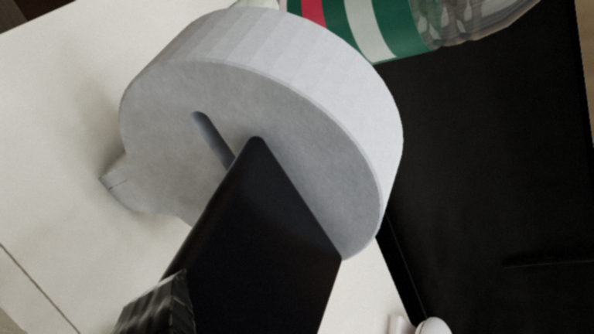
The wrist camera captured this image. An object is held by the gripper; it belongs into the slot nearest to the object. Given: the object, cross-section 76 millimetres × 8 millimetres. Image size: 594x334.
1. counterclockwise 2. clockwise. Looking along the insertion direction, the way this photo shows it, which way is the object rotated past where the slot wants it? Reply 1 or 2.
1

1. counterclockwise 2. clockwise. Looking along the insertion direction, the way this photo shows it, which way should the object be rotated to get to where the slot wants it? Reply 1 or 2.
2

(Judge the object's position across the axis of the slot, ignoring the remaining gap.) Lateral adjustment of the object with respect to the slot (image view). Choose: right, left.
Left

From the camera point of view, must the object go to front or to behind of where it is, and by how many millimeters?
To behind, 9.9 mm

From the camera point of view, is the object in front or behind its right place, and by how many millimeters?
In front, 9.9 mm
